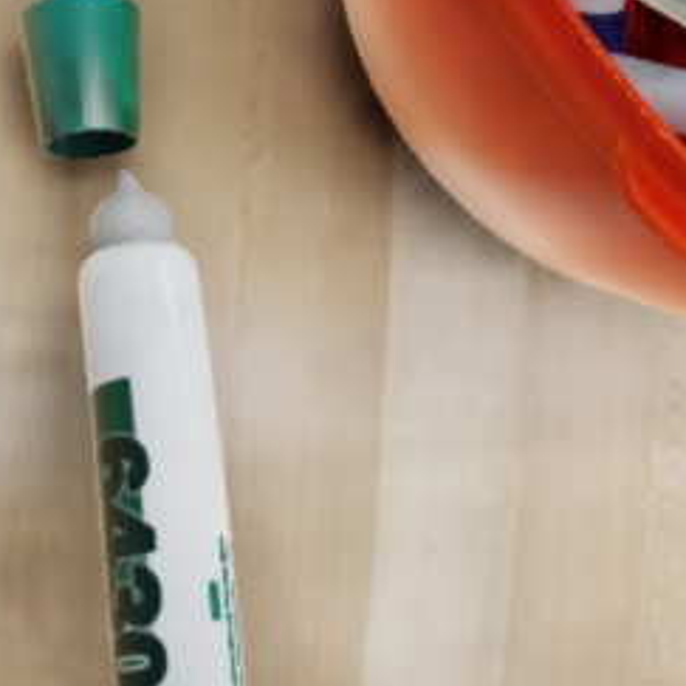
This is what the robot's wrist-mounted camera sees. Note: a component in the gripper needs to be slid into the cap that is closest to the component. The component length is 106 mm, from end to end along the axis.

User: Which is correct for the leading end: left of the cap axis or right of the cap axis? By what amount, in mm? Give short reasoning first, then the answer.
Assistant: Leading end at [124, 170], cap at [91, 144]
Gap along the axis ≈ 5.9 mm
Pushed straight in, it lands at [121, 133]
Its miss has a component of 30.8 px right
Scale that way ≈ 6.61 px/mm
Offset = 30.8 / 6.61 = 4.7 mm
So: 4.7 mm right

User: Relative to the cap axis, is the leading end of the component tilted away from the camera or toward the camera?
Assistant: Away

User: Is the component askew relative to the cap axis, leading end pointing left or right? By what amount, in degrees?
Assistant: 2 degrees left

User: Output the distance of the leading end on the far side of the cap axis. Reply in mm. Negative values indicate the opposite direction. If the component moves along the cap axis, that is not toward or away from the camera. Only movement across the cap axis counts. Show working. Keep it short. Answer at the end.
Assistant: Leading end at [124, 170], cap at [91, 144]
Gap along the axis ≈ 5.9 mm
Pushed straight in, it lands at [121, 133]
Its miss has a component of 8.5 px toward the camera
Scale that way ≈ 1.97 px/mm
Offset = 8.5 / 1.97 = 4.3 mm
So: -4.3

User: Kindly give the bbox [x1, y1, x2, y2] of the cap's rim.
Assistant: [45, 130, 137, 157]

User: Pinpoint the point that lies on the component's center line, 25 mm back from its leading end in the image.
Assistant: [143, 326]

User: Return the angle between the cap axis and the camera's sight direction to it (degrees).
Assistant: 73
